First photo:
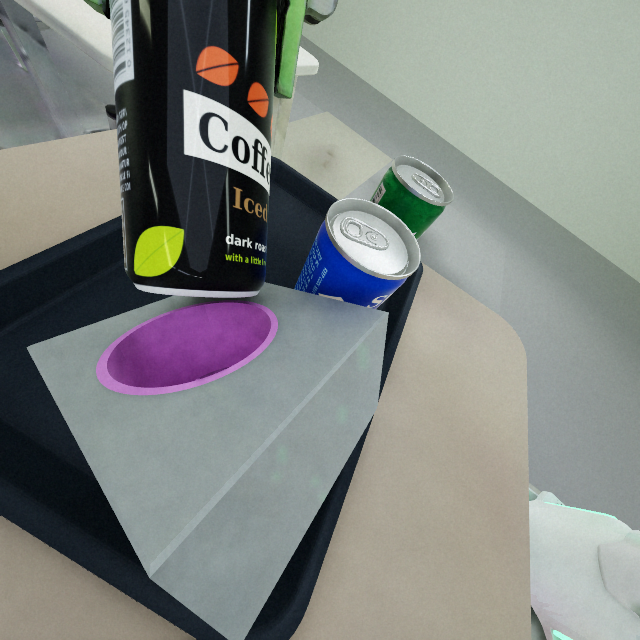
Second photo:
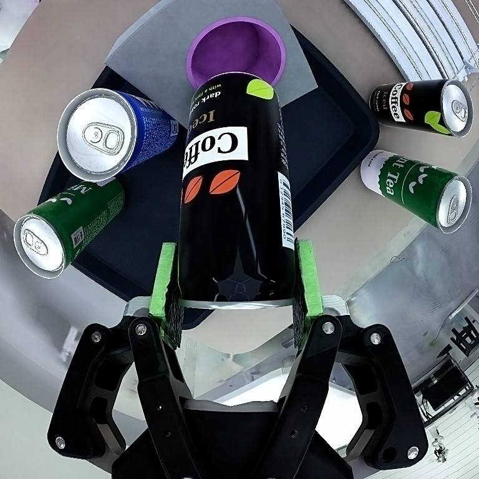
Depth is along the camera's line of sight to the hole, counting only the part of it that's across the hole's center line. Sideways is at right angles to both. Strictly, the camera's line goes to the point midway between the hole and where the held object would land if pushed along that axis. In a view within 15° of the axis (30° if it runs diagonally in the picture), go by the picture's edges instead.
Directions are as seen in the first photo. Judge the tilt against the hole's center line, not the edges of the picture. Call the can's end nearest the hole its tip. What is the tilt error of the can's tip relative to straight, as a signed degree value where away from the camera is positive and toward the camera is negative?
-13.5°

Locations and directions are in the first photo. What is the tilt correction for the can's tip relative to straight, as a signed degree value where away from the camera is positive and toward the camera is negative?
+13.5°

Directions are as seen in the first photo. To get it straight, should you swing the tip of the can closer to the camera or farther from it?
farther

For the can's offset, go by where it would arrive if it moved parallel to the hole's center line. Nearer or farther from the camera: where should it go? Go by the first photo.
nearer

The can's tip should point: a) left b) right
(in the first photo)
b

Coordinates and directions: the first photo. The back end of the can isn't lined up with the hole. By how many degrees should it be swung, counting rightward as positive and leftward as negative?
-16.3°

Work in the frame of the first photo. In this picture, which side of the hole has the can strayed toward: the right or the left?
It has strayed toward the right.

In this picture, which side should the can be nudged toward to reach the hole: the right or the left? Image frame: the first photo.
It should be nudged toward the left.
